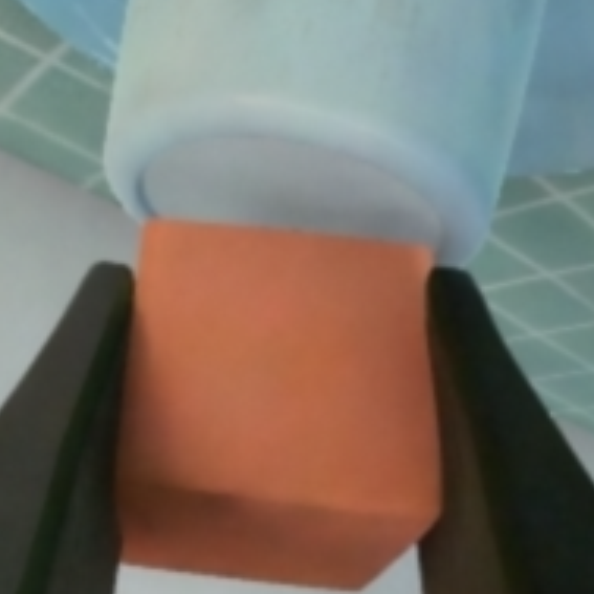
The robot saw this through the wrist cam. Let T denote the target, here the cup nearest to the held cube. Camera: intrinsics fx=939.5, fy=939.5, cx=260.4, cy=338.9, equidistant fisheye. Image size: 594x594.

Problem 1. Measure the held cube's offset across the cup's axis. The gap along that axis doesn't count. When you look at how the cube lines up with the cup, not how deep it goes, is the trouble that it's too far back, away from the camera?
No
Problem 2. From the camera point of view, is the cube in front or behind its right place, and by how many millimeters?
In front, 3.9 mm
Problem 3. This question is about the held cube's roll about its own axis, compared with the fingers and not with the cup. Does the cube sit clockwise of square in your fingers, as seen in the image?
Yes
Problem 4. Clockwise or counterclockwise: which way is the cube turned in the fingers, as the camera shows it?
clockwise
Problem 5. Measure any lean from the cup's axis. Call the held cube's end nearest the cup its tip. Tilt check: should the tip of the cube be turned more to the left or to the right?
right
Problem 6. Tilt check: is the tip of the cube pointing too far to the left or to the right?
left
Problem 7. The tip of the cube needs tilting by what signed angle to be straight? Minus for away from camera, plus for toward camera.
+10°
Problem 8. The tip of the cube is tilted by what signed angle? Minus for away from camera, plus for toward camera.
-10°
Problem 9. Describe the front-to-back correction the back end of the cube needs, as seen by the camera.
Leaning away from the camera
